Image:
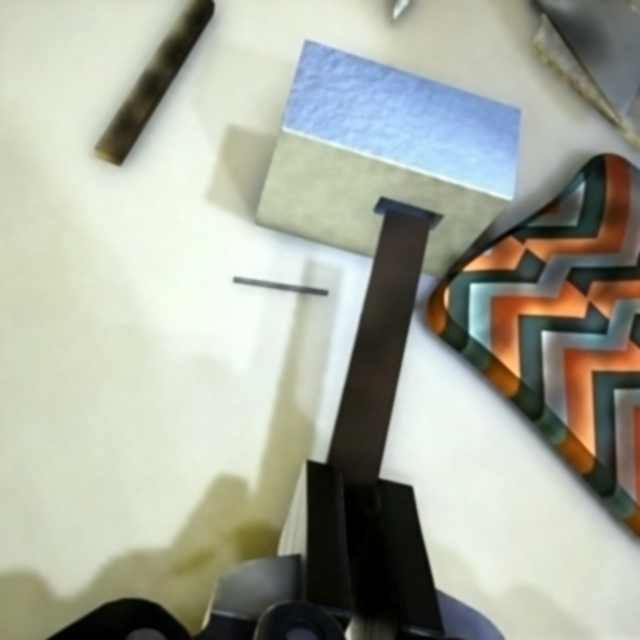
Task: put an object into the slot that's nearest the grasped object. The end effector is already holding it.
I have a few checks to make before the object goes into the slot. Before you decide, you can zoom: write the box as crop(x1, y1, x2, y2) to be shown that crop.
crop(300, 70, 620, 390)
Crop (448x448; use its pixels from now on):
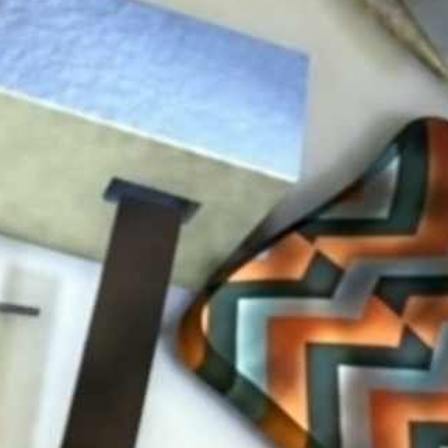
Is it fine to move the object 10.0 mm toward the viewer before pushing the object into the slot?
No. That move goes the wrong way. Swing the object's tail end 2° to the right and 6° toward the viewer, pivoting on its leading end. Shift the object 10.0 mm away from the viewer. Then slide it straight in.
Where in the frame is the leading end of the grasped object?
[151, 202]
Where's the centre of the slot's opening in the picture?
[150, 201]
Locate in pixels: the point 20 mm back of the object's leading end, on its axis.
[127, 317]
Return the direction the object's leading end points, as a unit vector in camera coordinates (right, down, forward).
[0.22, -0.93, 0.30]
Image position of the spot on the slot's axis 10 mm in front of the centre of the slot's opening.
[142, 251]
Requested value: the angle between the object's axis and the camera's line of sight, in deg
63°
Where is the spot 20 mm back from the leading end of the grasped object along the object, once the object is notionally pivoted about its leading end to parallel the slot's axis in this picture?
[133, 312]
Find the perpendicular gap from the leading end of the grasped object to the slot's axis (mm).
10.0 mm
